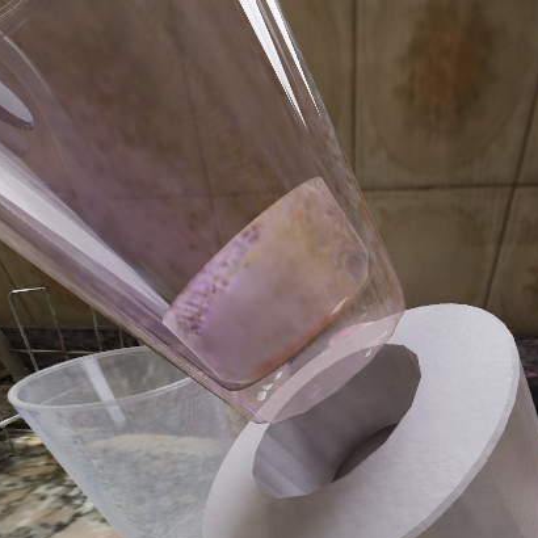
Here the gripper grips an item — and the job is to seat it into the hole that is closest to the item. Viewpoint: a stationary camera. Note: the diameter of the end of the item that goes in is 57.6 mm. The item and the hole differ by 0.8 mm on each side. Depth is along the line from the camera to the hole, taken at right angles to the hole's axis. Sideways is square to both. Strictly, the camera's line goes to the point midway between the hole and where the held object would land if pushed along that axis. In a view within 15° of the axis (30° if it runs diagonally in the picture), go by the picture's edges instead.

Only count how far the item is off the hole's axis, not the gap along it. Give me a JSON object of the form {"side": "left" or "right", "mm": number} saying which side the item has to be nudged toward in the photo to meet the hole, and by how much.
{"side": "left", "mm": 8.7}

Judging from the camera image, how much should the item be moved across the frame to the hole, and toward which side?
8.7 mm toward the left

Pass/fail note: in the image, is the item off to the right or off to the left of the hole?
Off to the right

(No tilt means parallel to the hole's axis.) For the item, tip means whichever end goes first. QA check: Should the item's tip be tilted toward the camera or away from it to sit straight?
The tip should be tilted 2.2° away from the camera.
